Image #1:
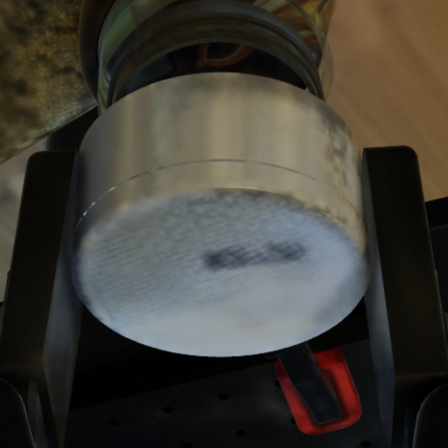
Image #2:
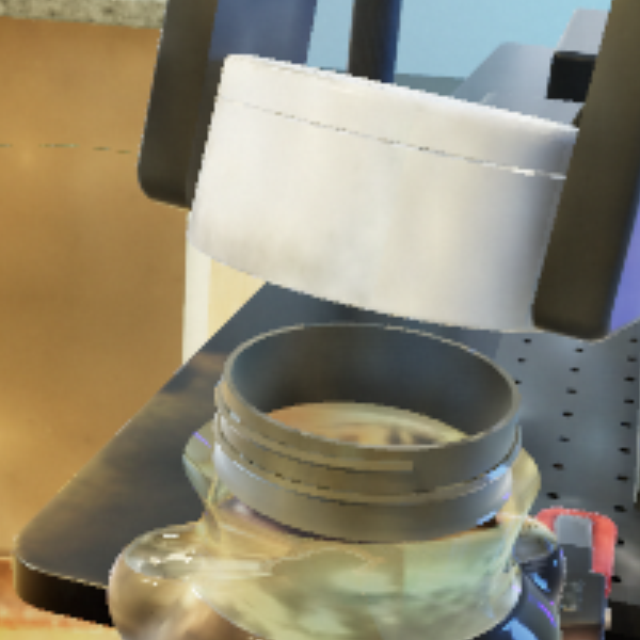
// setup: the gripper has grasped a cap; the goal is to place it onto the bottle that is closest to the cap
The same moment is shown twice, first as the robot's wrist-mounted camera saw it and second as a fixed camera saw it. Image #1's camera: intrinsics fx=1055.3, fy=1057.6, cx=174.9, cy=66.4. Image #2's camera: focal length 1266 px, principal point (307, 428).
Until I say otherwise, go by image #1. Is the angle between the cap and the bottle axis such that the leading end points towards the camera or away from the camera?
towards

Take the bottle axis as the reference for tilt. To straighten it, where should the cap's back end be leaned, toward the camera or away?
It should be leaned toward the camera.

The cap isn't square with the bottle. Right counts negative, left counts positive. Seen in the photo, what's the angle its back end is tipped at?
2°

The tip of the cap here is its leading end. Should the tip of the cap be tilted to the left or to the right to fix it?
The tip should be tilted to the left.

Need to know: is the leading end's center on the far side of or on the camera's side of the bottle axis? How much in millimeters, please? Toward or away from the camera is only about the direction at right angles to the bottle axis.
camera's side, 1.6 mm

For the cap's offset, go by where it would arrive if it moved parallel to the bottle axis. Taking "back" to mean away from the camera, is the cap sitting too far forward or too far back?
too far forward
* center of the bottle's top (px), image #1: (216, 128)
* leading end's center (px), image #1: (218, 170)
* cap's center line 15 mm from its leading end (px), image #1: (220, 257)
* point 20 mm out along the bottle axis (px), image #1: (221, 212)
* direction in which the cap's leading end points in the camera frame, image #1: [0.01, -0.70, 0.71]
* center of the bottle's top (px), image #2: (371, 379)
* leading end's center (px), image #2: (377, 275)
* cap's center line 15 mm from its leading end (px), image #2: (409, 133)
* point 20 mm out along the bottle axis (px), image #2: (390, 205)
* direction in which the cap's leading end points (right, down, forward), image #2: [-0.21, 0.94, 0.28]
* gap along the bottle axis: 12.7 mm
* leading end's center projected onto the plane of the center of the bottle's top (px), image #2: (365, 384)
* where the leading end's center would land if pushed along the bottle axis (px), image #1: (215, 120)
